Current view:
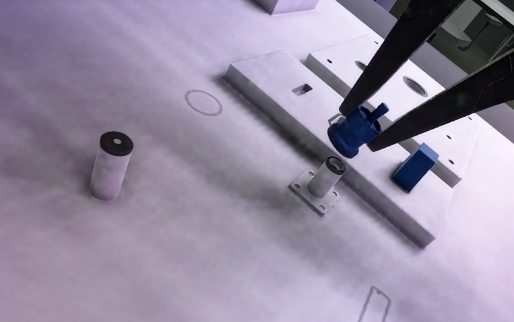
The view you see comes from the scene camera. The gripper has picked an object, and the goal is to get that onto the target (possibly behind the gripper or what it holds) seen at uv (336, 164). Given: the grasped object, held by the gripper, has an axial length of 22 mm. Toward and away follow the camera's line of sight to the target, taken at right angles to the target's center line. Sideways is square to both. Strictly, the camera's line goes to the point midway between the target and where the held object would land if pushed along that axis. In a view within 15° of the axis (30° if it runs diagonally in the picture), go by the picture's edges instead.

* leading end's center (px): (339, 143)
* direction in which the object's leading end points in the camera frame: [-0.68, 0.52, 0.51]
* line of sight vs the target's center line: 59.2°
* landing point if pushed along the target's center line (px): (334, 150)
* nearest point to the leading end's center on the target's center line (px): (342, 157)
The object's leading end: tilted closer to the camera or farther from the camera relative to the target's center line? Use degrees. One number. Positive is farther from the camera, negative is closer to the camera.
-6.8
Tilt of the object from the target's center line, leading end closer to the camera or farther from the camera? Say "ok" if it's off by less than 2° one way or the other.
closer
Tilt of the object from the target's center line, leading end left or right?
left
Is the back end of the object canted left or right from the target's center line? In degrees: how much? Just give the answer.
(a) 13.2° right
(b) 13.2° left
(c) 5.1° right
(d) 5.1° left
a
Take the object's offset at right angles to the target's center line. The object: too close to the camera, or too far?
Too far
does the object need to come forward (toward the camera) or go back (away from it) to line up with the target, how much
forward, 7.2 mm
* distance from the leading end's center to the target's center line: 8.1 mm
